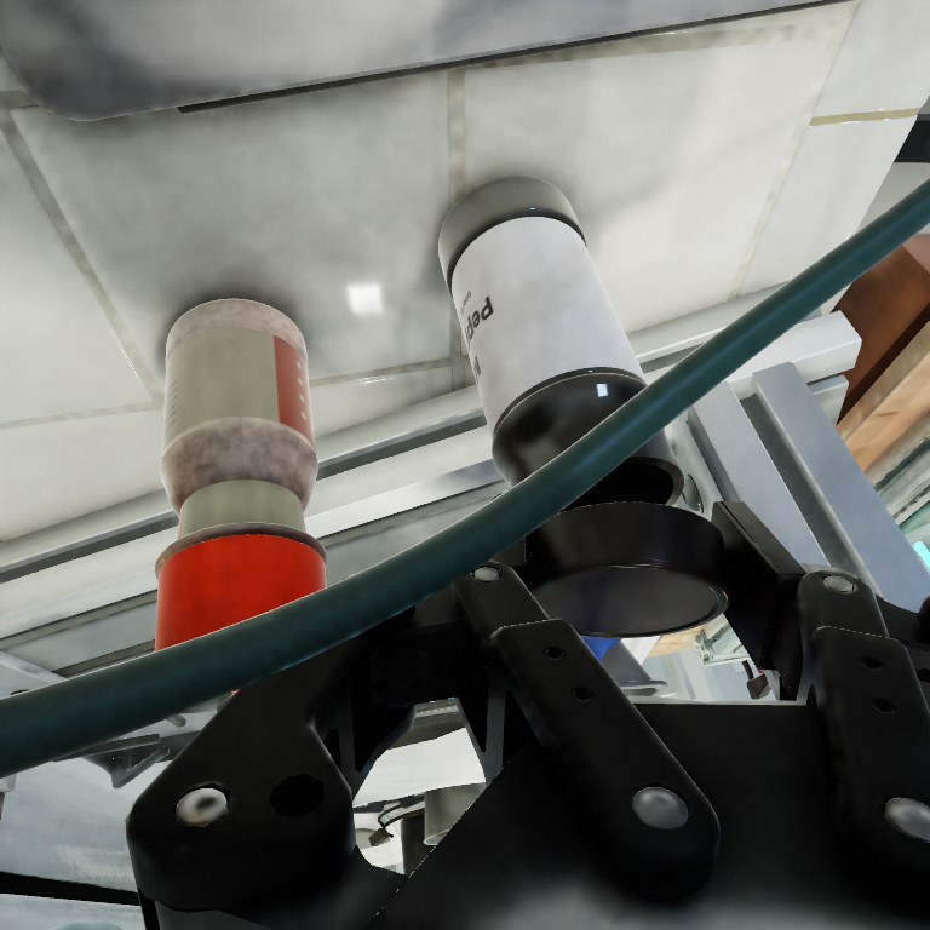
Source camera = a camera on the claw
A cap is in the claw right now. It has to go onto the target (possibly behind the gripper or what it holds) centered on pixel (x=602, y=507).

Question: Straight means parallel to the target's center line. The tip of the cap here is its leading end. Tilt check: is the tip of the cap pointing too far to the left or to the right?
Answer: right

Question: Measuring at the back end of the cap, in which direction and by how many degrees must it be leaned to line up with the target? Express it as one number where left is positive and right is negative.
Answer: -15°

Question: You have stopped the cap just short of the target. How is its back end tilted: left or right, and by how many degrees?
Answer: Left, 15°
